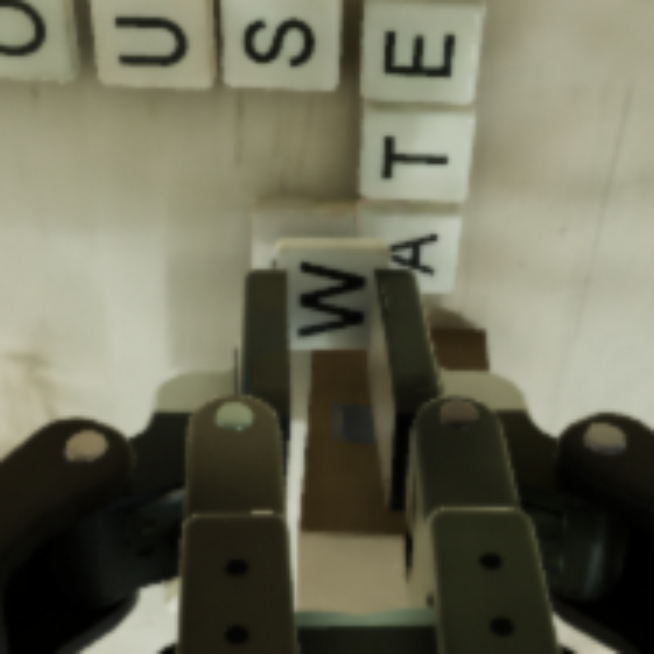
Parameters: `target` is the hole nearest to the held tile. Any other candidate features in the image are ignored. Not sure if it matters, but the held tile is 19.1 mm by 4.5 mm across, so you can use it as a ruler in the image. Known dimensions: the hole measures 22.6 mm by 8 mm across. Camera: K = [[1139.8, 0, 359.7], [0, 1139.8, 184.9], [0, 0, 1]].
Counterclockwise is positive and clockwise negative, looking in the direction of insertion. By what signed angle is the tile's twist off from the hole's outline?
+5°
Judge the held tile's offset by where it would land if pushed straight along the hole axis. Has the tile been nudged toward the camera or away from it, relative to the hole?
Away from it
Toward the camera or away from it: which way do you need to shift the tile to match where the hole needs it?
Toward
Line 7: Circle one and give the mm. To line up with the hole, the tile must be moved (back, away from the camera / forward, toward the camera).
Forward, toward the camera, 2 mm
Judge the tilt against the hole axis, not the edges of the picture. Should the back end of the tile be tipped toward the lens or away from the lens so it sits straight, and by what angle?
Toward the lens, 16°
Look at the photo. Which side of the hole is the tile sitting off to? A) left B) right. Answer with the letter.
A
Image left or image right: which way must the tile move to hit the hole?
Image right
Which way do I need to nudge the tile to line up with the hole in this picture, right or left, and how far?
Right, 14 mm
